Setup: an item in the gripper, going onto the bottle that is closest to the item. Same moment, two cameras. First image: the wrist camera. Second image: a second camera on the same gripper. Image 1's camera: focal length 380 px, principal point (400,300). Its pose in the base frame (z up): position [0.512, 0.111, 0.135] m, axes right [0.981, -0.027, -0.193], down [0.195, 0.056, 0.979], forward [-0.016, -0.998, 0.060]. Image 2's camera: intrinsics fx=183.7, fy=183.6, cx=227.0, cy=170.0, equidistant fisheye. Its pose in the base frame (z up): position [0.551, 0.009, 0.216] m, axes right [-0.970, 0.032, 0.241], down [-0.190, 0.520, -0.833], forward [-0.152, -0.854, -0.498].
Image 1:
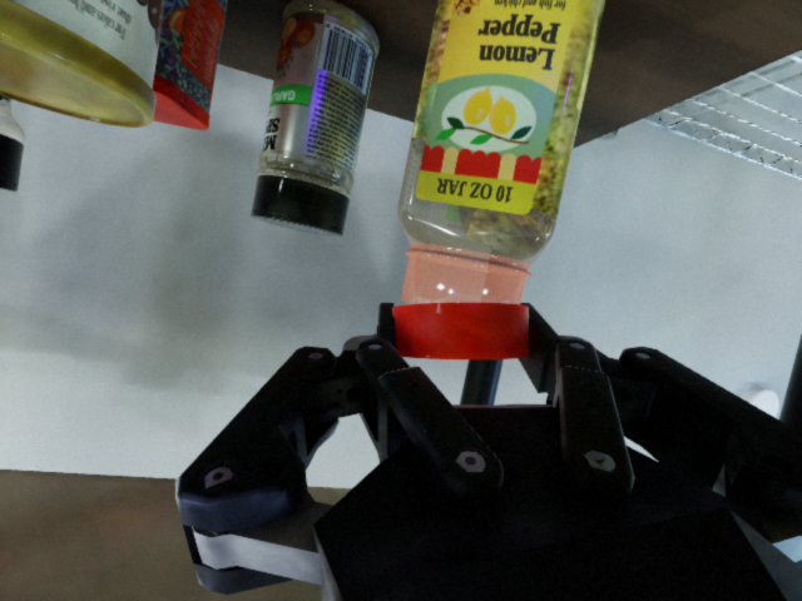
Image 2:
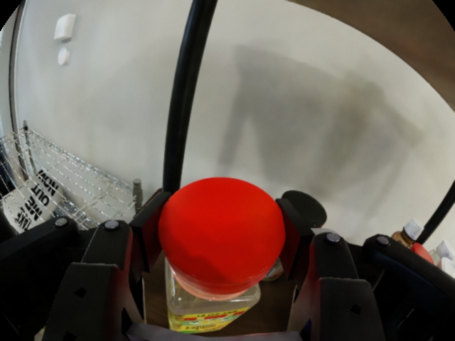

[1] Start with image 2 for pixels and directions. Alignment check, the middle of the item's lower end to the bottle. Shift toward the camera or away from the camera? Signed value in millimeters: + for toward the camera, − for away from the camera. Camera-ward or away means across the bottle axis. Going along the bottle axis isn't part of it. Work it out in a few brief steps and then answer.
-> Image 2: leading end at (221,241), bottle at (214,257)
Image 1: leading end at (458,307), bottle at (466,266)
Let g be the gap along the axis, d the offset away from image 2's camera, and s the offset to the right in image 2
s ≈ 0.1 mm
In image 2 it looks 8.9 mm out along the axis: 0.54 g + 0.84 d = 8.9
In image 1 it looks 17.2 mm out along the axis: 1.0 g + 0.05 d - 0.02 s = 17.2
Solving: g = 17.2 mm, d = -0.5 mm
=> -0.5

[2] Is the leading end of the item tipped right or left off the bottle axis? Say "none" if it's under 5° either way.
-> right

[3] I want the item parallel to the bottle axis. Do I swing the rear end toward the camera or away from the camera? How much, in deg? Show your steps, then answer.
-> Leading end at (221,241)
20 mm back along its center line: (222,218)
If it were straight, that would be at (231,214)
The difference has a component of 6.4 px toward the camera
At about 1.63 px/mm, that's 6.4 / 1.63 = 3.9 mm
Its rear end leans asin(3.9 / 20) = 11° that way, so its leading end points away from the camera
=> away, 11°
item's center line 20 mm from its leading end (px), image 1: (458,356)
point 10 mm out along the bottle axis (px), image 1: (461,290)
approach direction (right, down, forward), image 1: [0.19, -0.98, -0.06]
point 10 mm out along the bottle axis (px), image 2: (218,248)
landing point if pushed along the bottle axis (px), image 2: (214,258)
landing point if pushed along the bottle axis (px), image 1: (466,266)

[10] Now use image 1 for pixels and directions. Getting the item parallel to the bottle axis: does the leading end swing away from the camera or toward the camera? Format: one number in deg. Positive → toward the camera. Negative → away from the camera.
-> 7

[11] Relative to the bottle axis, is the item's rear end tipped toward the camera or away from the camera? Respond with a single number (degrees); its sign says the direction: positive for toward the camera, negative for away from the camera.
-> 7

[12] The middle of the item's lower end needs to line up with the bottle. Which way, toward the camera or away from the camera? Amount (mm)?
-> away, 0.6 mm
